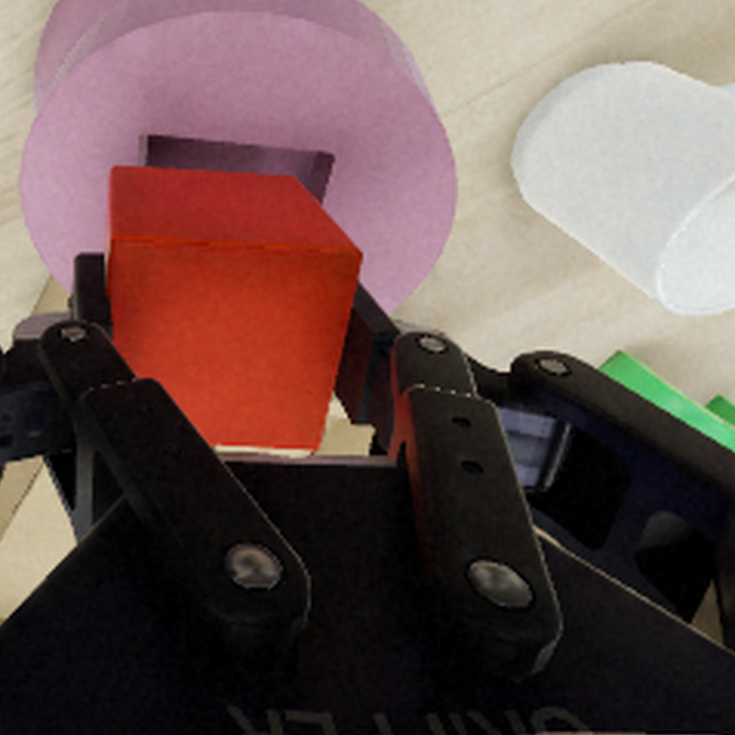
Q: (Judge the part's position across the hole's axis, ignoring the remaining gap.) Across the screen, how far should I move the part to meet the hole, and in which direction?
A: 7.5 mm to the right
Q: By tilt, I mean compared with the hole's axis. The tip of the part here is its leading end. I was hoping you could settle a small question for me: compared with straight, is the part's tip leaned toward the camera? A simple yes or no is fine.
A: No
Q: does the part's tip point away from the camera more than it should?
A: yes
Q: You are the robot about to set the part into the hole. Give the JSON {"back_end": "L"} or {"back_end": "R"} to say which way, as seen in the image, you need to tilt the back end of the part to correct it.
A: {"back_end": "L"}
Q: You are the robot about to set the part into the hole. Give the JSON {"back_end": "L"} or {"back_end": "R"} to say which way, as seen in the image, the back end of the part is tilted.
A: {"back_end": "R"}
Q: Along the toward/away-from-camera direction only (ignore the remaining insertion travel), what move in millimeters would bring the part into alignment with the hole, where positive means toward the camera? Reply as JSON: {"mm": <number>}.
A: {"mm": 2.4}
